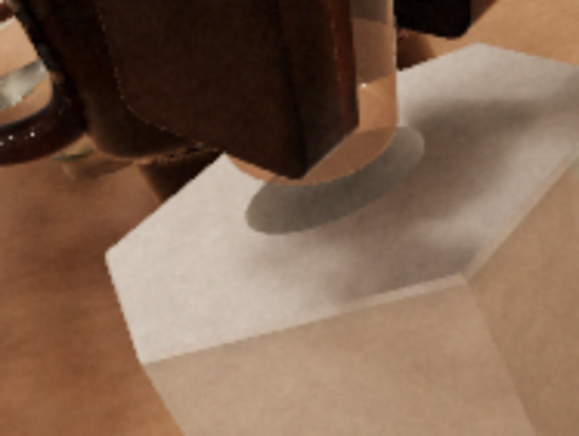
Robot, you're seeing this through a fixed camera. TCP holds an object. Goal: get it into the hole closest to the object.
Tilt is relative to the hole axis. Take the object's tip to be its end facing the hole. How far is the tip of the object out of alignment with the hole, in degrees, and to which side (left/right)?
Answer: 13 degrees, left

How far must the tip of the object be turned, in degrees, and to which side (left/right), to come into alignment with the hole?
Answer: 13 degrees, right

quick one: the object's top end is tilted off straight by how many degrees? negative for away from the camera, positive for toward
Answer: +18°

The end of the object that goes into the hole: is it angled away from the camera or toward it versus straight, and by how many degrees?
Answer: Away from the camera, 18°

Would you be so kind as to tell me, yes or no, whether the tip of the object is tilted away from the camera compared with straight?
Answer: Yes
